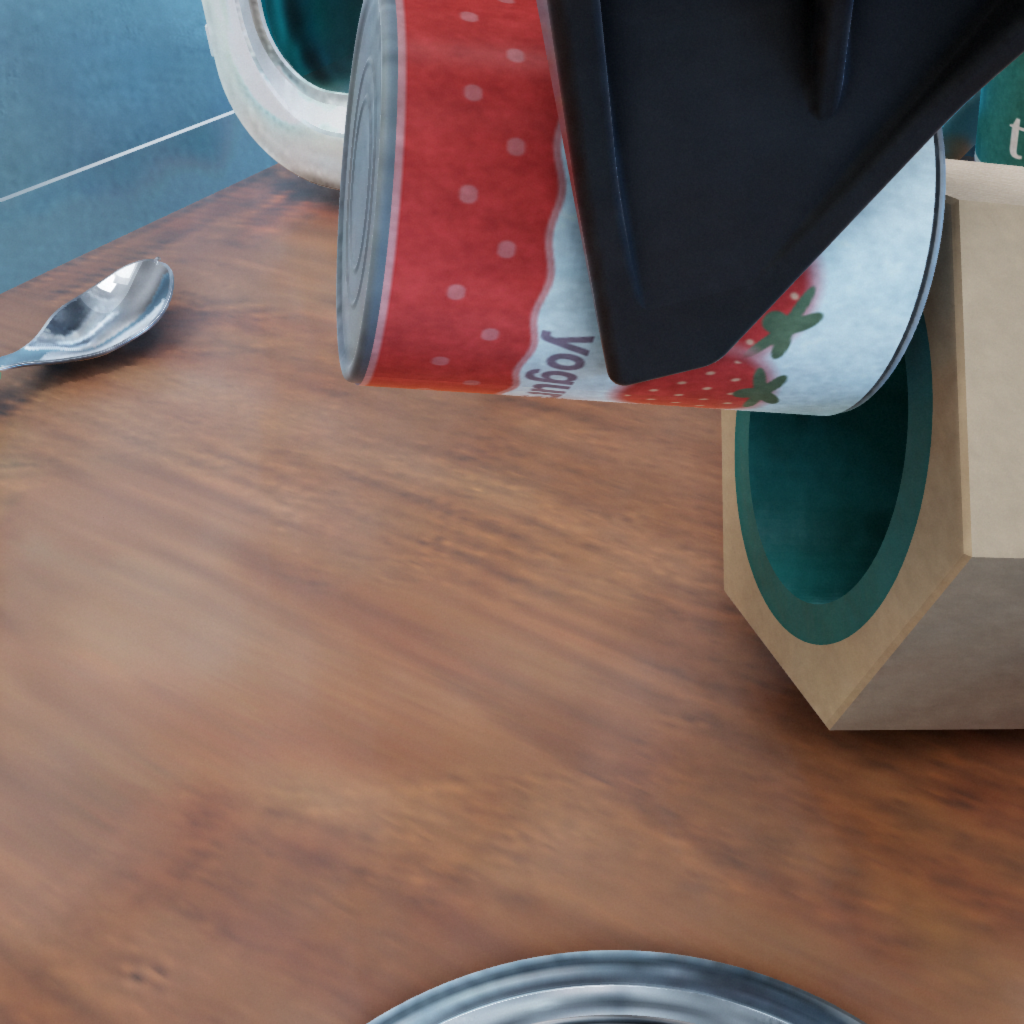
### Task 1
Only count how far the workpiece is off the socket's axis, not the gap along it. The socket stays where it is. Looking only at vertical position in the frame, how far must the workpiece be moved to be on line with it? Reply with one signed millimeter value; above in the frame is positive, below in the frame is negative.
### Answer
-26 mm
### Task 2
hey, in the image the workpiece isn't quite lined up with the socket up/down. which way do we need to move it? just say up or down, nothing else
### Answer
down
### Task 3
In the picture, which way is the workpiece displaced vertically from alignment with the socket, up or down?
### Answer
Up
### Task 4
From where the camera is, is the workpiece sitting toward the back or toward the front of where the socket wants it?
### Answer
front
